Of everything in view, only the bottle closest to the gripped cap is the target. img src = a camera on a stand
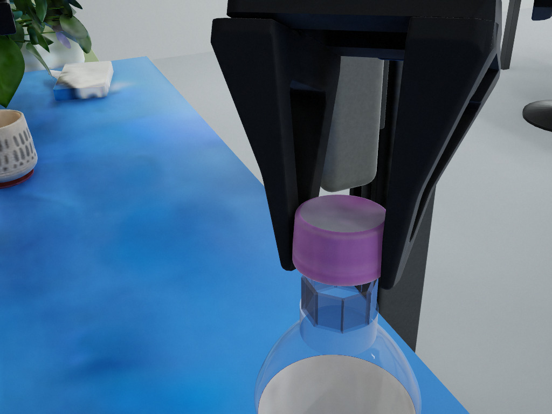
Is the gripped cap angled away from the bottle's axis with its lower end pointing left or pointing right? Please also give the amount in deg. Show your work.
Lower end at (339, 260)
10 mm back along its center line: (341, 232)
If it were straight, that would be at (340, 234)
The difference has a component of 0.7 px right
At about 3.25 px/mm, that's 0.7 / 3.25 = 0.2 mm
Its top leans asin(0.2 / 10) = 1° that way, so its lower end points left
Answer: 1 deg left

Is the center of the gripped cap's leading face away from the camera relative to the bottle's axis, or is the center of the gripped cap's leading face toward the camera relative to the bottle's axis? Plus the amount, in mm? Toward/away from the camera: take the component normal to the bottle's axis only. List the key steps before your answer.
Lower end at (339, 260), bottle at (339, 276)
Gap along the axis ≈ 6.0 mm
Pushed straight on, it lands at (339, 275)
Its miss has a component of 0.7 px away from the camera
Scale that way ≈ 1.86 px/mm
Offset = 0.7 / 1.86 = 0.4 mm
Answer: 0.4 mm away

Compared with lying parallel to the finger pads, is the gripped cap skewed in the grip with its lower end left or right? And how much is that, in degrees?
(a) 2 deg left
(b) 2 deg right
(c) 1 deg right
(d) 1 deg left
a

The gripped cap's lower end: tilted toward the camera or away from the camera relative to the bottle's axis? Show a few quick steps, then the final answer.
If it were straight, the gripped cap would be seen about 55° from end-on
It's seen about 60° from end-on
Its top leans 60 - 55 = 5° away from the camera, so its lower end points toward the camera
Answer: Toward

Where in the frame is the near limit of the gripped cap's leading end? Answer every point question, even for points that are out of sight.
(338, 286)

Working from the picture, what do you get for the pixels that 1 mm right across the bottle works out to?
3.1

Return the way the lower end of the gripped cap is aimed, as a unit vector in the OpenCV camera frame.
[0.00, 0.90, 0.43]

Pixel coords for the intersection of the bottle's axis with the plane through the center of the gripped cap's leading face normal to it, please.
(340, 261)
